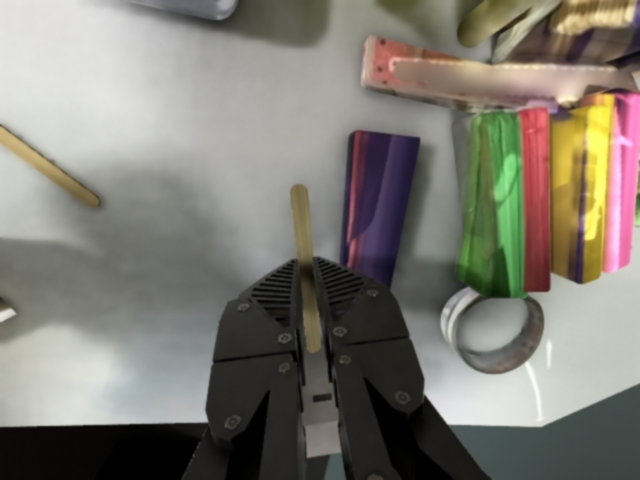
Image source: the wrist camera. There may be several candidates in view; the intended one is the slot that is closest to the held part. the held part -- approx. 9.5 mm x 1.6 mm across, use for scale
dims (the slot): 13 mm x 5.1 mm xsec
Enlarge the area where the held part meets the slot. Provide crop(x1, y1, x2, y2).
crop(250, 310, 370, 430)
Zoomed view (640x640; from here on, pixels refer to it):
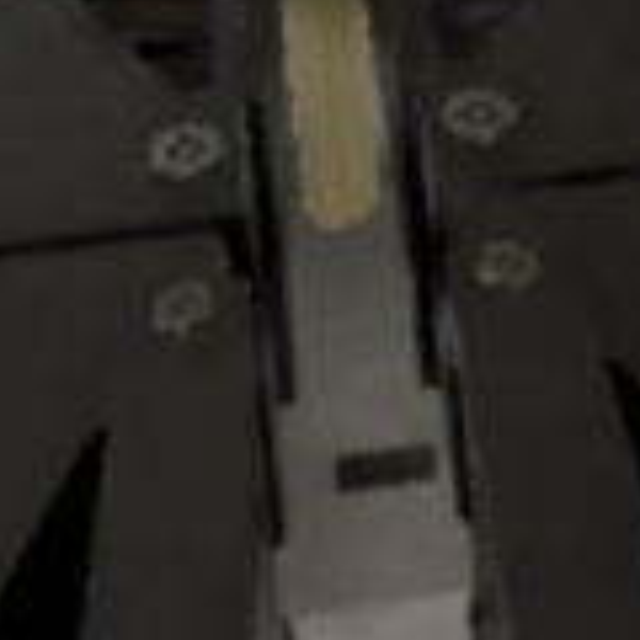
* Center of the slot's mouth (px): (386,467)
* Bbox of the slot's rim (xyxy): [334, 441, 439, 493]
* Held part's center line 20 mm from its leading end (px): (331,88)
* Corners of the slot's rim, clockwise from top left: (334,456), (434,441), (439,478), (336,493)
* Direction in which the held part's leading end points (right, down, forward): [0.07, 0.95, 0.31]
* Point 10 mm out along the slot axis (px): (379,406)
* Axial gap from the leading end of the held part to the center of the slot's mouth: 31.4 mm
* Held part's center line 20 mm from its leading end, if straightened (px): (328,87)
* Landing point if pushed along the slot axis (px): (366,413)
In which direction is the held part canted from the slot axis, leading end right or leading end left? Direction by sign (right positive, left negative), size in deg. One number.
-1
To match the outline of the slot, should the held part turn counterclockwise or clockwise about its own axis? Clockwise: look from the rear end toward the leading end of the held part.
Clockwise
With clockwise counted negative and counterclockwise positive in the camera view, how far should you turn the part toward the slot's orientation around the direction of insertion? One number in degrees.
-14°
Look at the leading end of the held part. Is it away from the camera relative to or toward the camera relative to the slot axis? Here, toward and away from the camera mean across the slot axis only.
Away
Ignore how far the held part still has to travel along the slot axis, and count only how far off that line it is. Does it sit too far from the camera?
Yes.
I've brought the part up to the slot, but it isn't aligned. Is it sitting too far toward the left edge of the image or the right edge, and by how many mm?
The left edge, 1.7 mm
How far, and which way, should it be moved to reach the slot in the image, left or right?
1.7 mm right
